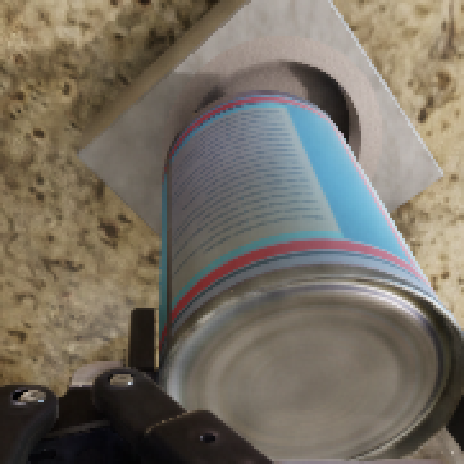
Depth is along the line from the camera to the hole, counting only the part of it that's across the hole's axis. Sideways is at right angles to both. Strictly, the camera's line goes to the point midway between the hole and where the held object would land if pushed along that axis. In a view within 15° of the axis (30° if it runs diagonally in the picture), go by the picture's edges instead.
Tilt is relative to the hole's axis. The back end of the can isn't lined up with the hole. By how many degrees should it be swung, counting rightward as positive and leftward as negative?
+3°

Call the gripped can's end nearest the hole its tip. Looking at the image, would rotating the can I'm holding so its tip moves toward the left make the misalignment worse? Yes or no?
No

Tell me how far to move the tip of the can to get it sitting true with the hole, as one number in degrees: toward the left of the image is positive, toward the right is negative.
3°

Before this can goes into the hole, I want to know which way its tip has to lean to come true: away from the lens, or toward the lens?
Away from the lens

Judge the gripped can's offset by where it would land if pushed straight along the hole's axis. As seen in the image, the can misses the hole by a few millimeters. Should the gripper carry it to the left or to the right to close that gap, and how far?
To the right, 10.6 mm
